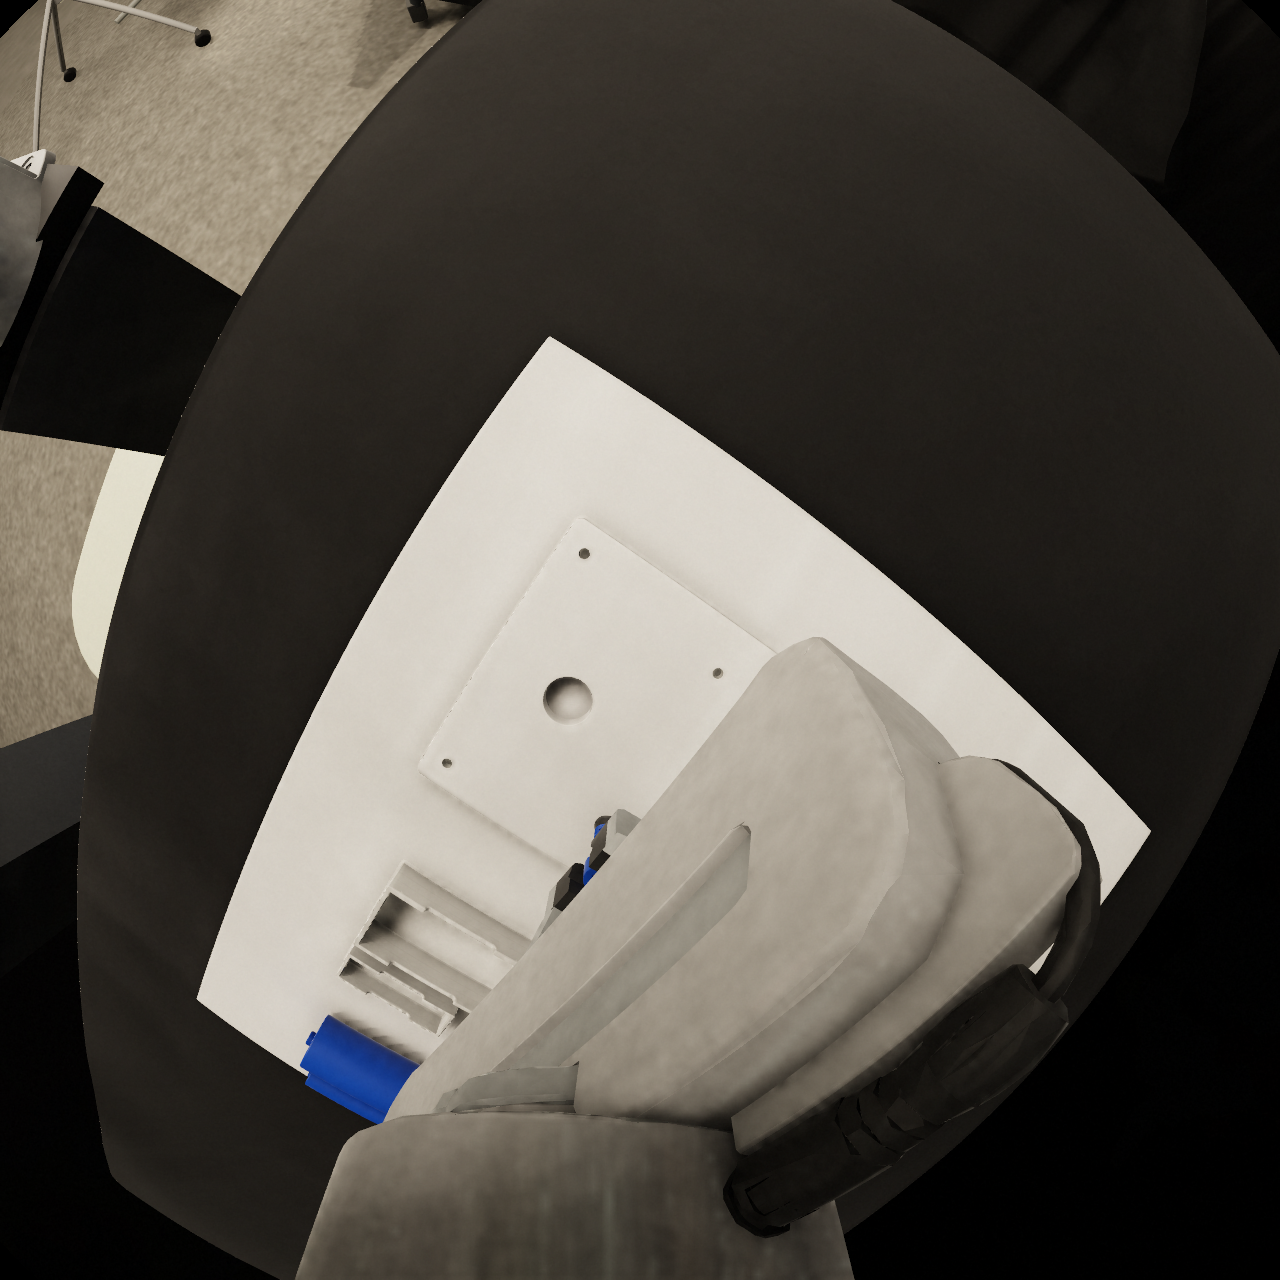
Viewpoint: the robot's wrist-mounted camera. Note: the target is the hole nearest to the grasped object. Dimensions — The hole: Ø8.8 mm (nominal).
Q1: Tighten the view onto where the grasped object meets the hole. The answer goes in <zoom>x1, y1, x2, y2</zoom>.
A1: <zoom>560, 770, 660, 870</zoom>
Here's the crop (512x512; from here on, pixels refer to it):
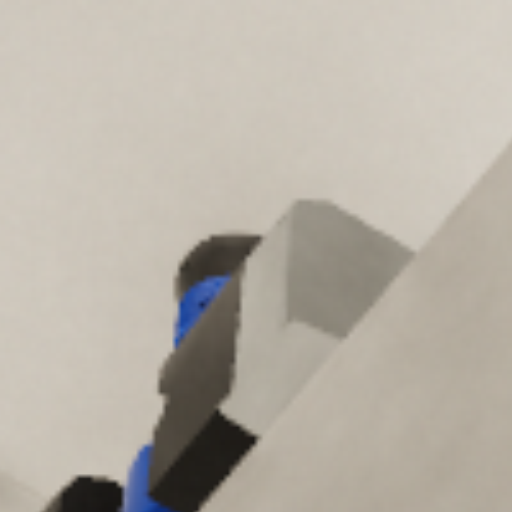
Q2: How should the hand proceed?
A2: Tilt the grasped object's rear end 7 deg to the near side, pivoting on its leading end. Shift the grasped object 2.0 mm to the far side. Then guide it straight in.
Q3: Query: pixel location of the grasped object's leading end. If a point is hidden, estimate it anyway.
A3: (234, 322)
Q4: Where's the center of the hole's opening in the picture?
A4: (238, 290)
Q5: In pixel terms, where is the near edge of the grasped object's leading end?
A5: (236, 273)
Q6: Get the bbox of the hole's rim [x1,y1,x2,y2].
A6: [176, 234, 300, 345]
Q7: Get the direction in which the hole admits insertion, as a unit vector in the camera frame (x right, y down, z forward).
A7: [-0.03, -0.14, 0.99]
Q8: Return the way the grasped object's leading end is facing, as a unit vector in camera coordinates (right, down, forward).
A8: [-0.02, -0.26, 0.97]
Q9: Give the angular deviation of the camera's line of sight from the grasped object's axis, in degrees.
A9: 33 deg
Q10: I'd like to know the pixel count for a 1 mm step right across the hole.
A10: 13.9
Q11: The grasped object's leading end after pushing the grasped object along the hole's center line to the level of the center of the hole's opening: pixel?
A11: (237, 265)
